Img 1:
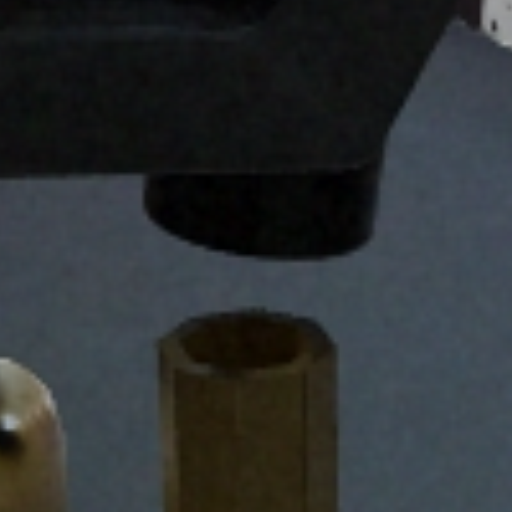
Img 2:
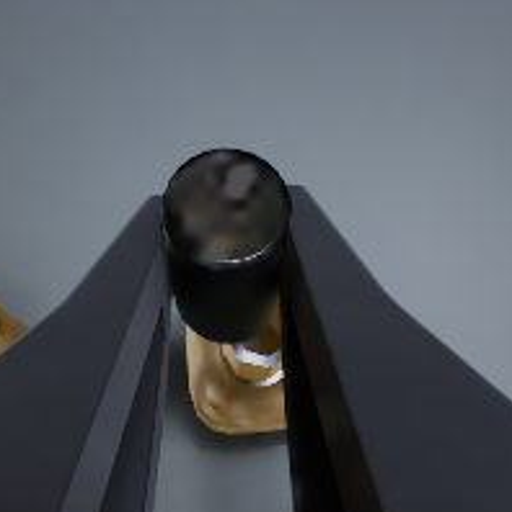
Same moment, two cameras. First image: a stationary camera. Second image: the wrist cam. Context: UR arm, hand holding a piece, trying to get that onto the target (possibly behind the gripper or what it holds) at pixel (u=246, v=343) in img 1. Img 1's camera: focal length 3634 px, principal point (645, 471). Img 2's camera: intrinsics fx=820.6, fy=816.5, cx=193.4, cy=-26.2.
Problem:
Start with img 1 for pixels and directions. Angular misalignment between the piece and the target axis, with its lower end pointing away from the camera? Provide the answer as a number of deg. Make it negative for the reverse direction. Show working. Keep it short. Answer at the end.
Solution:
If it were straight, the piece would be seen about 68° from end-on
It's seen about 73° from end-on
Its upper end leans 73 - 68 = 5° away from the camera, so its lower end points toward the camera
Answer: -5

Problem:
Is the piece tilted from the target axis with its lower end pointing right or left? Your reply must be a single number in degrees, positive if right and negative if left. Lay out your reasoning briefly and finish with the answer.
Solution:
Lower end at (258, 227)
10 mm back along its center line: (275, 85)
If it were straight, that would be at (254, 87)
The difference has a component of 21.1 px right
At about 15.1 px/mm, that's 21.1 / 15.1 = 1.4 mm
Its upper end leans asin(1.4 / 10) = 8° that way, so its lower end points left
Answer: -8

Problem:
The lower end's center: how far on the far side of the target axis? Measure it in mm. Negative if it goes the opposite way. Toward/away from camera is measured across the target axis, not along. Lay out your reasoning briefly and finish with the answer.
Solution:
Lower end at (258, 227), target at (246, 343)
Gap along the axis ≈ 5.7 mm
Pushed straight on, it lands at (260, 305)
Its miss has a component of 38.3 px away from the camera
Scale that way ≈ 5.95 px/mm
Offset = 38.3 / 5.95 = 6.4 mm
Answer: 6.4
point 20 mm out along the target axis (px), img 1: (237, 59)
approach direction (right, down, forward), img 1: [-0.02, 0.90, 0.44]
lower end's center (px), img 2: (227, 289)
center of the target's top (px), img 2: (262, 324)
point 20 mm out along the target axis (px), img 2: (268, 302)
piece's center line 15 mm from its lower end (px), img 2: (227, 250)
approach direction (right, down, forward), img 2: [0.03, 0.51, 0.86]
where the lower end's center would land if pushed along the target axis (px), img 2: (227, 296)
